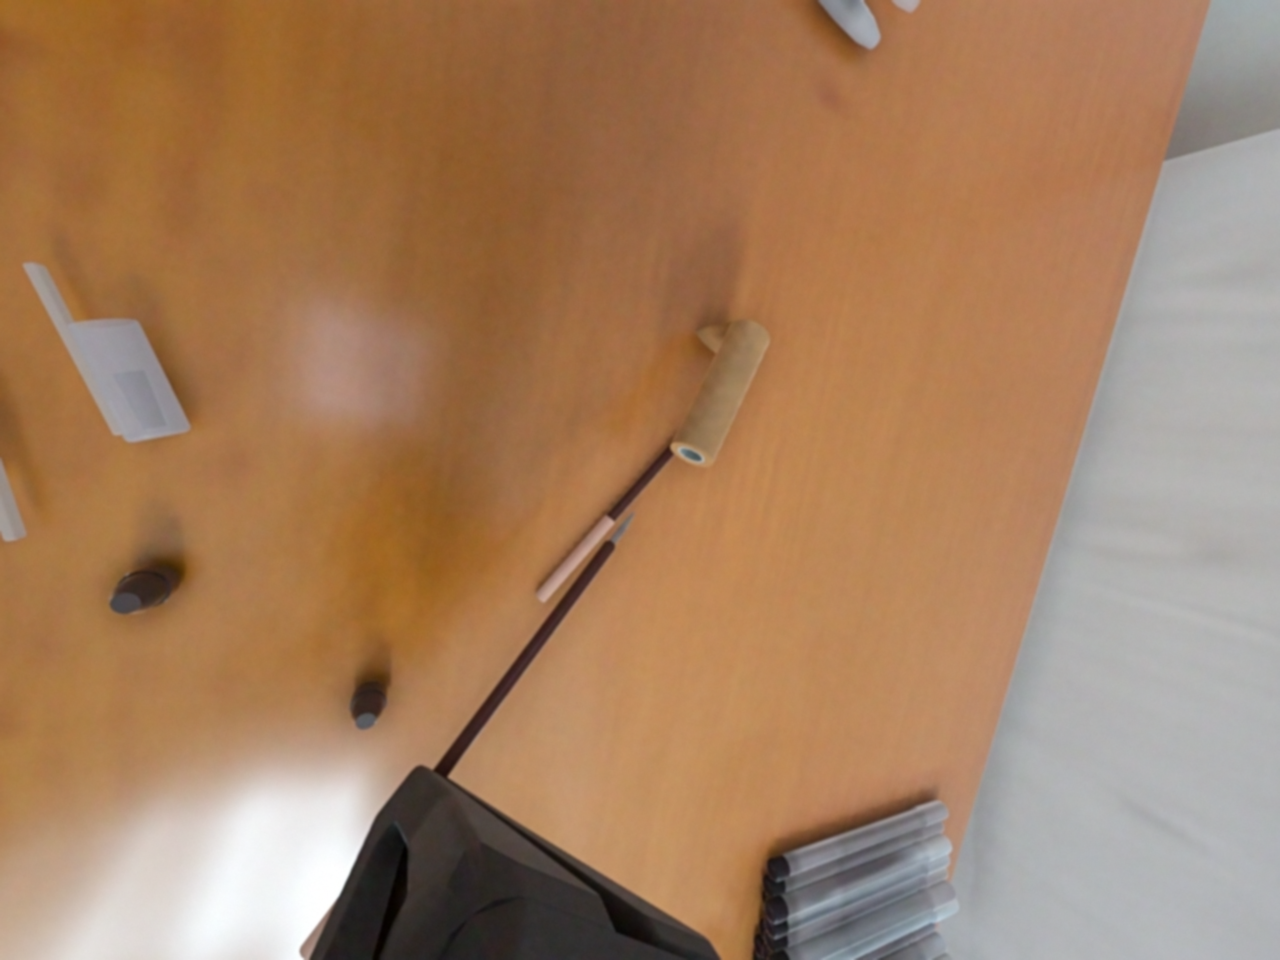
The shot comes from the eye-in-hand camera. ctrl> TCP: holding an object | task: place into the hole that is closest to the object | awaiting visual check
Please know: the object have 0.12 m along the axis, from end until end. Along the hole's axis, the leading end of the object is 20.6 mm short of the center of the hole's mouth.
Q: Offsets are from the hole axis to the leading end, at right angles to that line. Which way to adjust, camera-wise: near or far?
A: Near.
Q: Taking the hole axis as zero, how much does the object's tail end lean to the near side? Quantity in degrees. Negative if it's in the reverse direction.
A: 1.5
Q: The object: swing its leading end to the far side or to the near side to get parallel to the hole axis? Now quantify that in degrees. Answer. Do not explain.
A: Near side, 1.5 deg
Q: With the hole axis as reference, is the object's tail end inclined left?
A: Yes
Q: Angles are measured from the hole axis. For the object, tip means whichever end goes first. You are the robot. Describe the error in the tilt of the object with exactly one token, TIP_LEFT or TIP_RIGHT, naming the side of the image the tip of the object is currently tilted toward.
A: TIP_RIGHT
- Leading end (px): (634, 511)
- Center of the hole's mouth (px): (691, 455)
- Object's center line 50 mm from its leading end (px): (521, 663)
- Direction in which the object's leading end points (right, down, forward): [0.58, -0.76, 0.28]
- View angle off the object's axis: 77.3 deg
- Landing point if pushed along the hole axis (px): (664, 451)
